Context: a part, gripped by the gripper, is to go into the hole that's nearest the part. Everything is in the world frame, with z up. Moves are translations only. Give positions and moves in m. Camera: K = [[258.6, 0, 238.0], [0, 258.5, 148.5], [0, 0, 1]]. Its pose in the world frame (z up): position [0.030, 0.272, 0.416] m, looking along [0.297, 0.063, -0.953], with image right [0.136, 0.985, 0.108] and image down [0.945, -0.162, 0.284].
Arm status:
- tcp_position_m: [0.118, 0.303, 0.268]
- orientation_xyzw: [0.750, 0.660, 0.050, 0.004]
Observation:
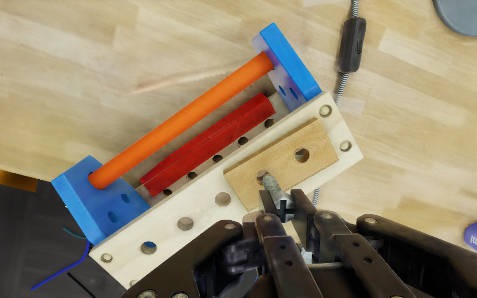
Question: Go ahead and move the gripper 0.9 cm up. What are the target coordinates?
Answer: [0.118, 0.303, 0.277]
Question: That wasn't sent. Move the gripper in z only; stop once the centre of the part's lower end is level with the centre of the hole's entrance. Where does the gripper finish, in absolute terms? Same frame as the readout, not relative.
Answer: [0.118, 0.303, 0.263]
